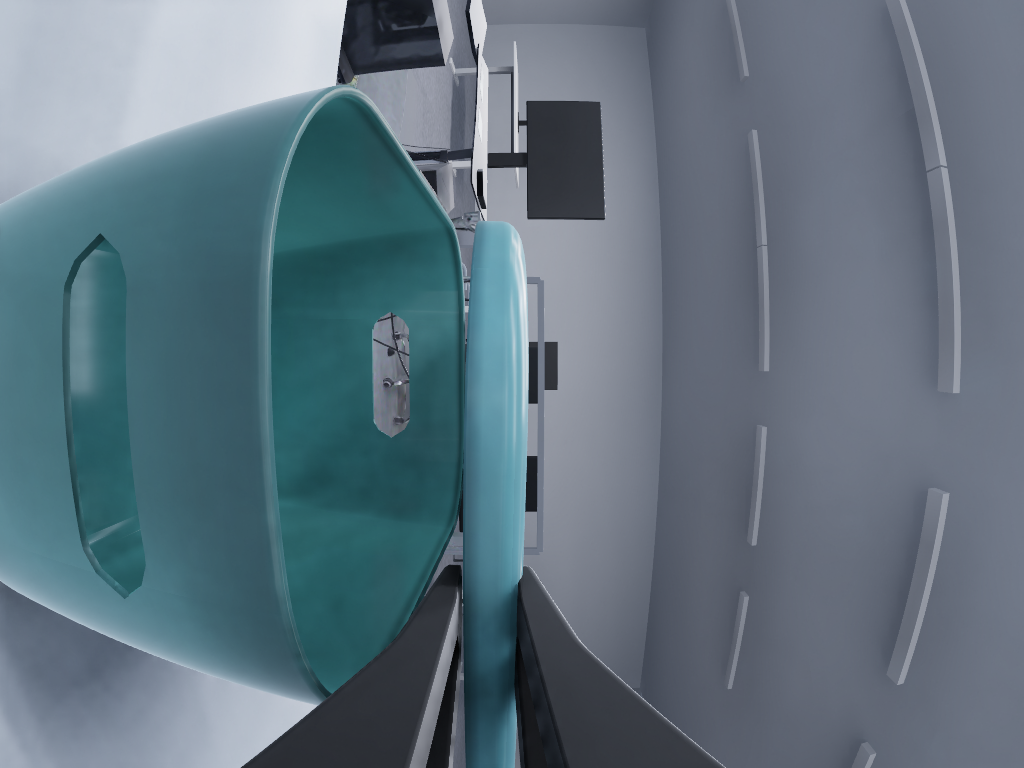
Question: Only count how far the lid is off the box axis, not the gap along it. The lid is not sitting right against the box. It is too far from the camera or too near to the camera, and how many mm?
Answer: Too far from the camera, by 17.4 mm.

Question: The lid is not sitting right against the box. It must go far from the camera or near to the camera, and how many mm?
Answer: Near to the camera, by 17.4 mm.

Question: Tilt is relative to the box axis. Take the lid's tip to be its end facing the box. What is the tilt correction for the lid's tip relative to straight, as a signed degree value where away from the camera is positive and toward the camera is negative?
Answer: +5°

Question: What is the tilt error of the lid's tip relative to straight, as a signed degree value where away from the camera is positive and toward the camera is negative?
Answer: -5°

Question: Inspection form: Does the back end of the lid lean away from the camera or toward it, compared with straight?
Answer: The back end leans 5° away from the camera.

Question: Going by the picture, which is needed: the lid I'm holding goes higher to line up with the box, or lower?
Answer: higher

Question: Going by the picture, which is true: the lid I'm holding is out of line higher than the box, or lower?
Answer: lower
